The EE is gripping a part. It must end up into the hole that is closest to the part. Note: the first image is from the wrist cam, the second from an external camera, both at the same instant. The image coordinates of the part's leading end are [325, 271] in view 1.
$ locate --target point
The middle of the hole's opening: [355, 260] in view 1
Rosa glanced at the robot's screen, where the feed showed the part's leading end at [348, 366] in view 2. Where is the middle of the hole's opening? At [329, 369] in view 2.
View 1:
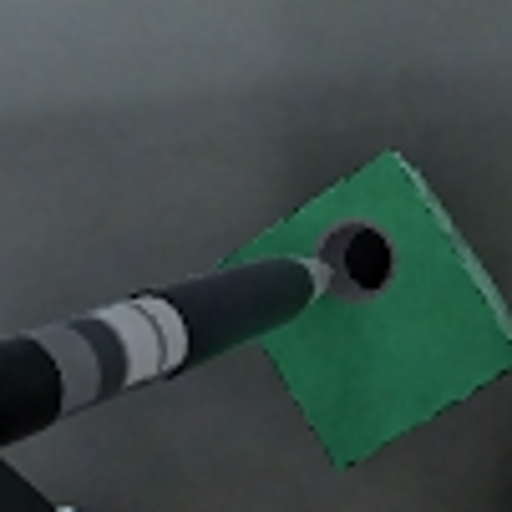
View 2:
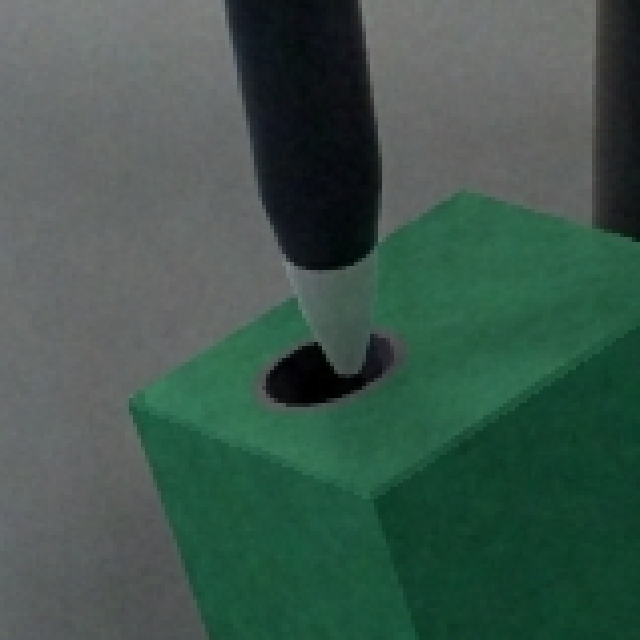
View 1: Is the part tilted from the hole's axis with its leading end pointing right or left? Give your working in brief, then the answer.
Leading end at [325, 271]
50 mm back along its center line: [160, 333]
If it were straight, that would be at [257, 280]
The difference has a component of 100.9 px left
At about 8.34 px/mm, that's 100.9 / 8.34 = 12.1 mm
Its rear end leans asin(12.1 / 50) = 14° that way, so its leading end points right
Answer: Right
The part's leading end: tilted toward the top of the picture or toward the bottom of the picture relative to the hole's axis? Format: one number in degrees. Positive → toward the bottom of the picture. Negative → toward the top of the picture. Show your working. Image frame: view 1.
Leading end at [325, 271]
50 mm back along its center line: [160, 333]
If it were straight, that would be at [257, 280]
The difference has a component of 56.0 px toward the bottom of the picture
At about 8.65 px/mm, that's 56.0 / 8.65 = 6.5 mm
Its rear end leans asin(6.5 / 50) = 7° that way, so its leading end points toward the top of the picture
Answer: -7
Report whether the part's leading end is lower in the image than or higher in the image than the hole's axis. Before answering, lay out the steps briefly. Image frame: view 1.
Leading end at [325, 271], hole at [355, 260]
Gap along the axis ≈ 2.0 mm
Pushed straight in, it lands at [327, 271]
Its miss has a component of 11.4 px toward the bottom of the picture
Scale that way ≈ 6.29 px/mm
Offset = 11.4 / 6.29 = 1.8 mm
Answer: Lower
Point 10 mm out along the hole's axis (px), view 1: [346, 261]
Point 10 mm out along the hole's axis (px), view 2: [296, 267]
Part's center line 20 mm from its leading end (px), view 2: [320, 181]
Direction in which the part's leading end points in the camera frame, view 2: [0.14, 0.76, 0.63]
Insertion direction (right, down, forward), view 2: [0.29, 0.86, 0.42]
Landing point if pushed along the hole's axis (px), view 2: [355, 386]
